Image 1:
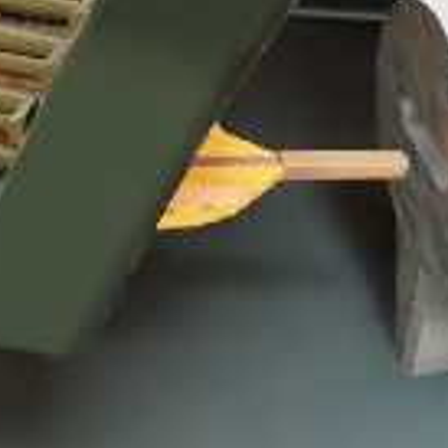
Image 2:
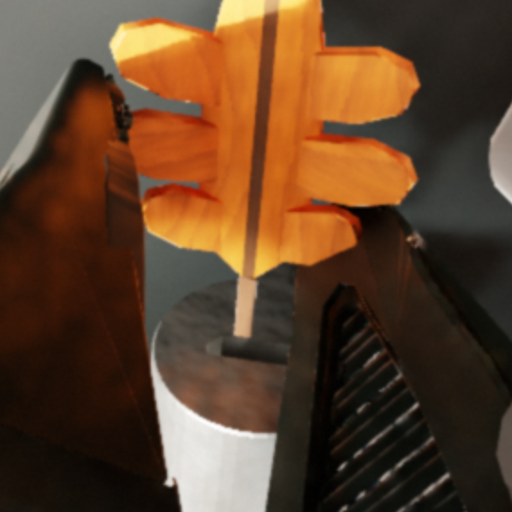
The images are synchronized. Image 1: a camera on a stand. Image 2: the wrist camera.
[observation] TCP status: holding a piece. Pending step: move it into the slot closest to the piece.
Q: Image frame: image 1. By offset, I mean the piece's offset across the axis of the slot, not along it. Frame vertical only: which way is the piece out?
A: Toward the bottom
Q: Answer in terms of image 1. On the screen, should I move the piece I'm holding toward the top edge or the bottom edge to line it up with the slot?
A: top
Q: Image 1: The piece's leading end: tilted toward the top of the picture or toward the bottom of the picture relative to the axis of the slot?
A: down
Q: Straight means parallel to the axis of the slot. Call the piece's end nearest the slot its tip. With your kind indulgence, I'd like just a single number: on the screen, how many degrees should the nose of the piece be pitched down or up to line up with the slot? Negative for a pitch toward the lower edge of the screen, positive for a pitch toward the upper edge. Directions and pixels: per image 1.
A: +7°
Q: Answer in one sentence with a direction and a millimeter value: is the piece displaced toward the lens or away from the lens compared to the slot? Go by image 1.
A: It is displaced 1.7 mm toward the lens.
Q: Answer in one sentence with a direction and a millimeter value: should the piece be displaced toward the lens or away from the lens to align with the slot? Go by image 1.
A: It should be displaced 1.7 mm away from the lens.
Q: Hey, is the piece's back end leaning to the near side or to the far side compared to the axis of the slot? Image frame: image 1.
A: near side
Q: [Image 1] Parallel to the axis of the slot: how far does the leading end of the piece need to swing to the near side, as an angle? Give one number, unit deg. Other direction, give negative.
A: 6
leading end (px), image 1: x=404, y=163
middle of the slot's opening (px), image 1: x=424, y=143
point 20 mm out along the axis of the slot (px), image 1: x=226, y=170
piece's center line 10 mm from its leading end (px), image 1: x=307, y=164
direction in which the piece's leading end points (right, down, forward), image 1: [0.88, -0.05, 0.48]
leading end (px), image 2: x=243, y=332
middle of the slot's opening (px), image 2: x=258, y=350
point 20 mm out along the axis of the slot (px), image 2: x=272, y=241
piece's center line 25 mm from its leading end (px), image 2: x=254, y=212
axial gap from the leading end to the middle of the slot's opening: 2.9 mm
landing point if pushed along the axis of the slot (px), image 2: x=241, y=347
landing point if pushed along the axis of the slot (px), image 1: x=432, y=159
